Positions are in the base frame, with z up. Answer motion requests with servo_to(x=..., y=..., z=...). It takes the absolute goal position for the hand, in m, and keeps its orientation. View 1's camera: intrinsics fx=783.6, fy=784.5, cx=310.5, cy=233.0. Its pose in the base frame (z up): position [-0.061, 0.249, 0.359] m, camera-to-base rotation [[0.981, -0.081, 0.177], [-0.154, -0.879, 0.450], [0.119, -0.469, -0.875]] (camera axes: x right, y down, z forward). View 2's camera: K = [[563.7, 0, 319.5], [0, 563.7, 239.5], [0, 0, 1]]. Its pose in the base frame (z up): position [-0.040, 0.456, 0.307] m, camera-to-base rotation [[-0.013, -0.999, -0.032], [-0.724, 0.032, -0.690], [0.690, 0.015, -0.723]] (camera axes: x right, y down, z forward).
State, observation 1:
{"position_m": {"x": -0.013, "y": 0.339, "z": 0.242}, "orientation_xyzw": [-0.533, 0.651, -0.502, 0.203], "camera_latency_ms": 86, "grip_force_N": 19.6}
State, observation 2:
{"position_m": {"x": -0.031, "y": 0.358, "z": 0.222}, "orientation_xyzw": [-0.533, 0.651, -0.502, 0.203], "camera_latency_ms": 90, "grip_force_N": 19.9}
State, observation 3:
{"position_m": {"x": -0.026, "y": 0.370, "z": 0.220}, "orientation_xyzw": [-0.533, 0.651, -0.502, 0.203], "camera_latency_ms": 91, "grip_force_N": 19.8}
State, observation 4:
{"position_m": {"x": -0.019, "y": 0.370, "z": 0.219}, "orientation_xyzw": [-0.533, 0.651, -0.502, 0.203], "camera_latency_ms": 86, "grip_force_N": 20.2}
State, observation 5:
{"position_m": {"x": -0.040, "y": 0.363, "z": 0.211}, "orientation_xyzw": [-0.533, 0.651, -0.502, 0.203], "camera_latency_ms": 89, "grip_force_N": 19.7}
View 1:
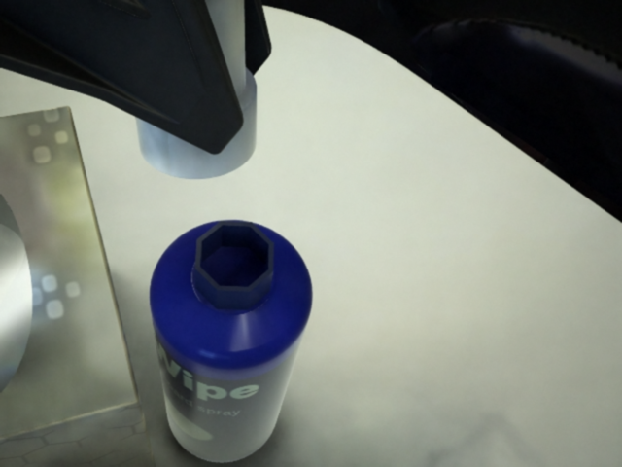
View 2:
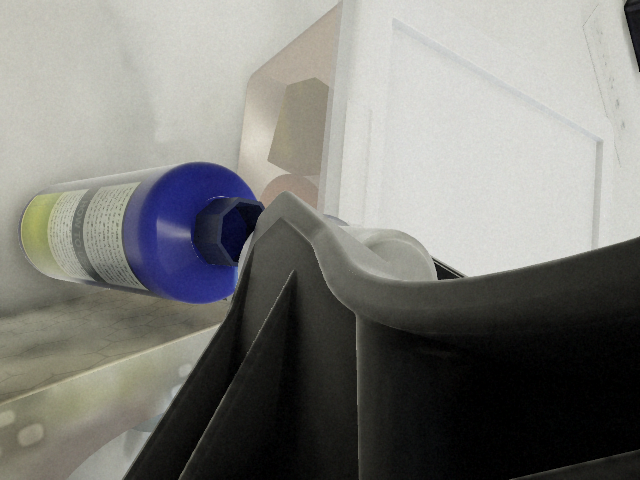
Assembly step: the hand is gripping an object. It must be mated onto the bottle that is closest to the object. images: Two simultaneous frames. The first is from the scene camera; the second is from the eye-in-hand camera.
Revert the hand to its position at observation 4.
servo_to(x=-0.019, y=0.370, z=0.219)
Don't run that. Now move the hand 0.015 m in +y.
servo_to(x=-0.040, y=0.378, z=0.211)
